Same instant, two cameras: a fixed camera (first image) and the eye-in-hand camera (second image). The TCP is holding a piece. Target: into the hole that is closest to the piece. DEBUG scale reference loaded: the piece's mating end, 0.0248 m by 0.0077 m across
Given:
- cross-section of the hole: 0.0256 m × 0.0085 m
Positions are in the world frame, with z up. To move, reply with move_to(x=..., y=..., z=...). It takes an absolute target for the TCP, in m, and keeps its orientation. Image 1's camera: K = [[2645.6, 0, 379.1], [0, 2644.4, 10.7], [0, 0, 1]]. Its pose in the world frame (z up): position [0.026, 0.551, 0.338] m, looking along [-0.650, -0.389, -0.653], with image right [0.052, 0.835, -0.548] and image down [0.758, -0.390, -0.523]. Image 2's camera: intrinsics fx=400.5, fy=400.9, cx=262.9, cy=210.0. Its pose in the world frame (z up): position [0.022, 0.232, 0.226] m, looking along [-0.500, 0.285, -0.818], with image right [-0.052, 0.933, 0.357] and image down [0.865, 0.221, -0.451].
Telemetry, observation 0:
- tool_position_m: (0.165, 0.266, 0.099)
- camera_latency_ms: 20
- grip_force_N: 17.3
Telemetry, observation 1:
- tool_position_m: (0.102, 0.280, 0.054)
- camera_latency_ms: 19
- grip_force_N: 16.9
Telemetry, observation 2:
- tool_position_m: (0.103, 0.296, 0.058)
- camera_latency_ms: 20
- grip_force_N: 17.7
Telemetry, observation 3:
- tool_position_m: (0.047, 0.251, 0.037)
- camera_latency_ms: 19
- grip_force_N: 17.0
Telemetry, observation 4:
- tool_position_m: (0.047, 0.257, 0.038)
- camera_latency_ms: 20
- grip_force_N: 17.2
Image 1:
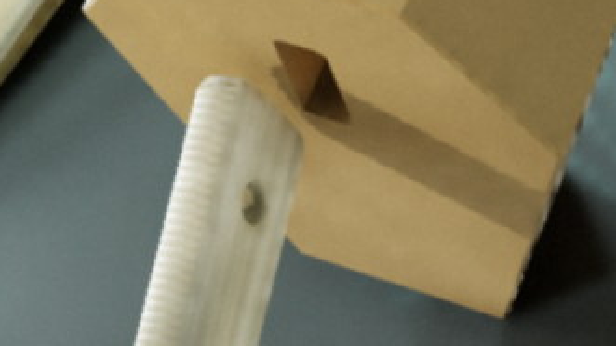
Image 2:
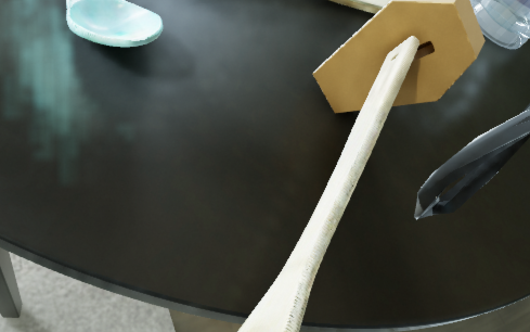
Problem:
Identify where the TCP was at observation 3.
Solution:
(0.047, 0.251, 0.037)
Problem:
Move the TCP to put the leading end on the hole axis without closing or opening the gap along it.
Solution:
move_to(x=0.052, y=0.265, z=0.038)
